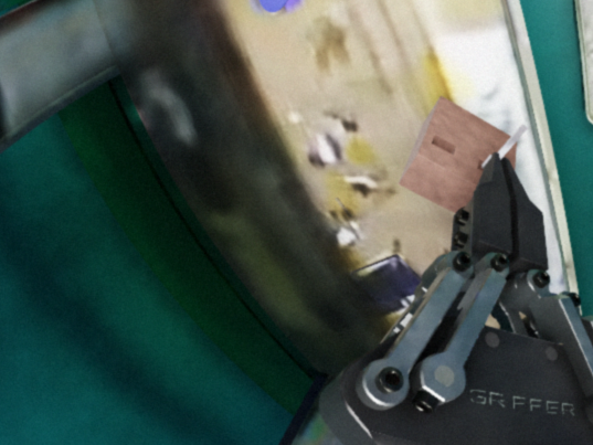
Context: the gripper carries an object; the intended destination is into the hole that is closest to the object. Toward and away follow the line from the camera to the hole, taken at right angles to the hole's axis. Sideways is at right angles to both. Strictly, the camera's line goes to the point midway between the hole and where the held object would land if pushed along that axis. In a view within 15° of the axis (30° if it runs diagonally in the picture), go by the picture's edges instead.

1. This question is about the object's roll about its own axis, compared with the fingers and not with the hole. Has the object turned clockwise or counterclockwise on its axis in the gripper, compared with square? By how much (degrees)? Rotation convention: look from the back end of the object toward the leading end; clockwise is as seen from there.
Can't tell exactly from this view: probably between 13.0° clockwise and 18.0° counterclockwise. A closer look or another angle would help.

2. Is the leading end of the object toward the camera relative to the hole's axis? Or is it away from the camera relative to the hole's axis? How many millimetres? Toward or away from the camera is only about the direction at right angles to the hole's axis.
5 mm toward

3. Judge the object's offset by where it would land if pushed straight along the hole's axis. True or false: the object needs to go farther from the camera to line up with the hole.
True

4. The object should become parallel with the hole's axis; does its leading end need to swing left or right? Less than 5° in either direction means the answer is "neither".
neither

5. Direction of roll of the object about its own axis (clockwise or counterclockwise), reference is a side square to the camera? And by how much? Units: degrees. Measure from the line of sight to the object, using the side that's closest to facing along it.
Unclear from this view: somewhere between 23.0° counterclockwise and 53.0° counterclockwise. I'd look again from closer, or from another side.

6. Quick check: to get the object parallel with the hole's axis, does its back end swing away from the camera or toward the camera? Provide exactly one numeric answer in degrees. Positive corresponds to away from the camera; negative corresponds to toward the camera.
-1.6

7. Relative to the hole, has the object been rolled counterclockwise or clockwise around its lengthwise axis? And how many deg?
Unclear from this view: probably between 1.0° clockwise and 30.0° counterclockwise. I'd look again from closer, or from another side.

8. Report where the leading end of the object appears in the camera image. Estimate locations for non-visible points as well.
(488,169)

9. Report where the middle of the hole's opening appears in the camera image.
(488,169)

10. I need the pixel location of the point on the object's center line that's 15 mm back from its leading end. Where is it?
(507,147)

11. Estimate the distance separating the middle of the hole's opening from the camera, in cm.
18.8 cm

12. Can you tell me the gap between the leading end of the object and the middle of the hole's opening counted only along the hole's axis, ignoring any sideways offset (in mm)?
4

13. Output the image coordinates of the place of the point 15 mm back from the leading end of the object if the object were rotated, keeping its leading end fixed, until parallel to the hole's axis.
(507,147)

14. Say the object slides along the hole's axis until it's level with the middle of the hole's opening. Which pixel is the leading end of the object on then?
(484,174)
